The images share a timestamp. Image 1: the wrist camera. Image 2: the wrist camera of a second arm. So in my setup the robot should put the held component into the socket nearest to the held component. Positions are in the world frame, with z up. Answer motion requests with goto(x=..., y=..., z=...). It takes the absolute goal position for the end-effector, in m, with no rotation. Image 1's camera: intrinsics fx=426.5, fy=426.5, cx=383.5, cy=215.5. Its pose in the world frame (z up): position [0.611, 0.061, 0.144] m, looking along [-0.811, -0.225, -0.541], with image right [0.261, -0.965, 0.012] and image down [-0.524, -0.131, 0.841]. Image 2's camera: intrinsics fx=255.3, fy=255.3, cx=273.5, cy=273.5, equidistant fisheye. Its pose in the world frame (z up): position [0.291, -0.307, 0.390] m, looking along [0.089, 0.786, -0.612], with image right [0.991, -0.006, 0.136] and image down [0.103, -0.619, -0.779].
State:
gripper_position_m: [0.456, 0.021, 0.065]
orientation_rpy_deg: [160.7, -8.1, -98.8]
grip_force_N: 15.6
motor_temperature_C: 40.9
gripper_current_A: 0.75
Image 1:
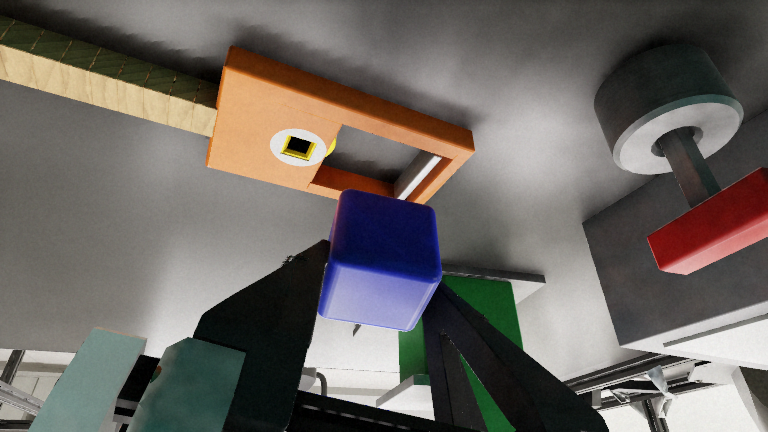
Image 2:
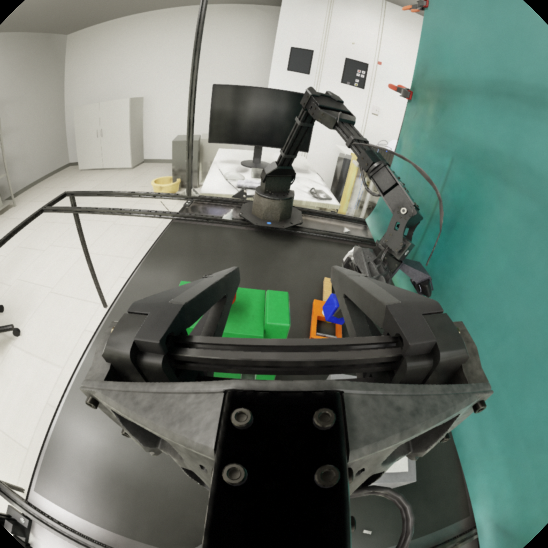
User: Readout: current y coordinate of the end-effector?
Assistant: 0.021
